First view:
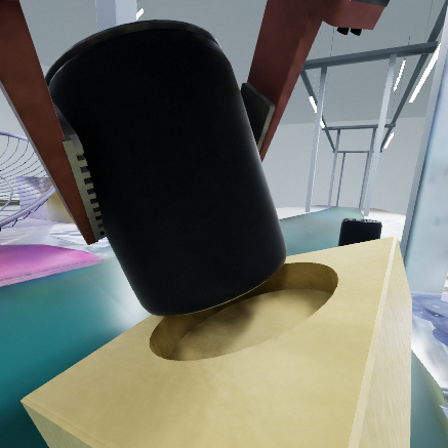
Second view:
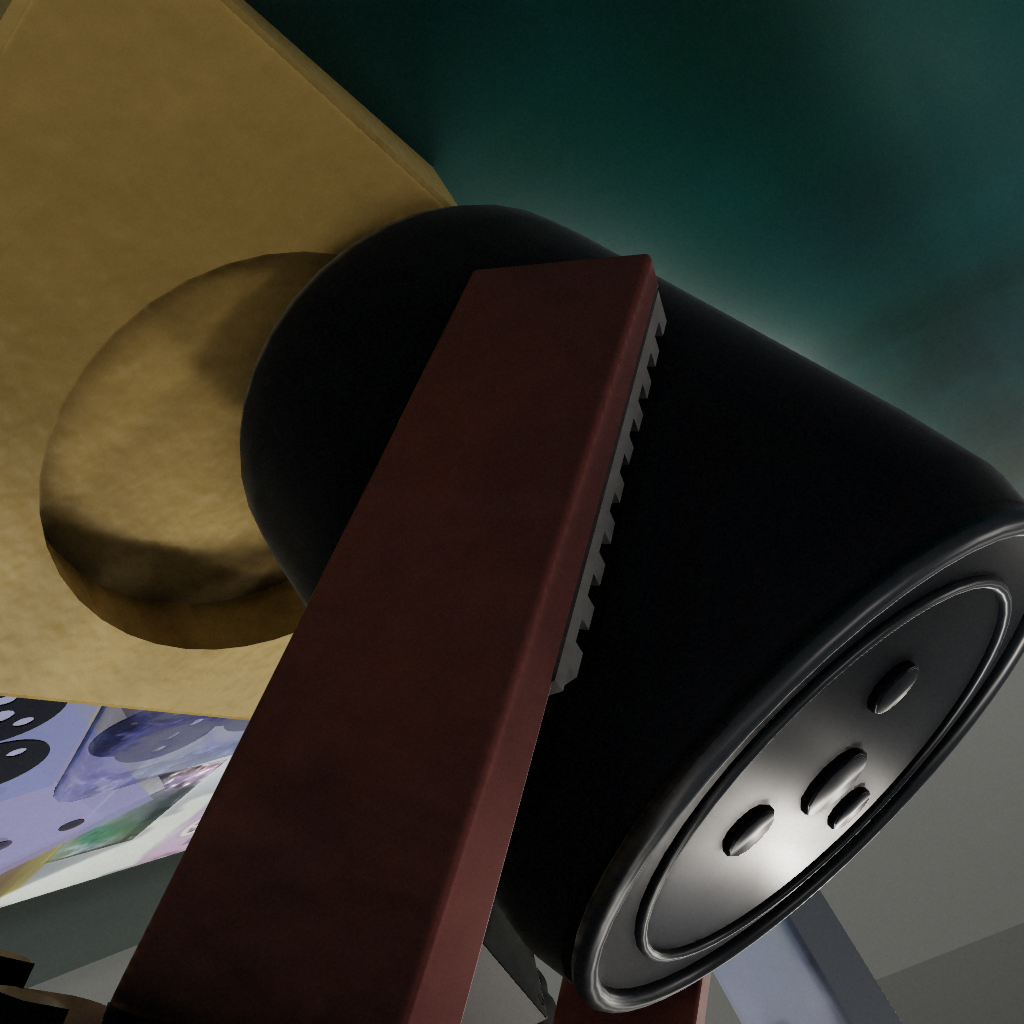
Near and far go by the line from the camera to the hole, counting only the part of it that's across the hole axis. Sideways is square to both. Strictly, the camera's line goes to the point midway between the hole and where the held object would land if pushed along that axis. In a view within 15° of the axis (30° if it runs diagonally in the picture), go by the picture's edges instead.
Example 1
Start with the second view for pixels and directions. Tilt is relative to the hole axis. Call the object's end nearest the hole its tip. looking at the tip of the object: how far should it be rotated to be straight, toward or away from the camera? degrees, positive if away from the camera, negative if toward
-2°

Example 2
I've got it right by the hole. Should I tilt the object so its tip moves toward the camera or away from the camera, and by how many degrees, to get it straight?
Tip toward the camera, 2°

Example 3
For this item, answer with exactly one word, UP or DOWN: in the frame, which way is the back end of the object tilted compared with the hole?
DOWN

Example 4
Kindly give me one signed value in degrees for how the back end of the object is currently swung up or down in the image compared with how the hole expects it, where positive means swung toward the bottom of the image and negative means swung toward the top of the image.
+3°

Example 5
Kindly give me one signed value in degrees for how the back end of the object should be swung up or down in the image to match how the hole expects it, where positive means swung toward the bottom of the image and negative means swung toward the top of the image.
-3°

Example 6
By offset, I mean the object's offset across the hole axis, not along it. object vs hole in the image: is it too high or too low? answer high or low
high

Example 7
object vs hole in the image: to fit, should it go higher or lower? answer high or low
low

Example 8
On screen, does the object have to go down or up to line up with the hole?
Down

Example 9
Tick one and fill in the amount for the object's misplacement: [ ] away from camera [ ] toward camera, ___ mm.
Away from camera, 9 mm
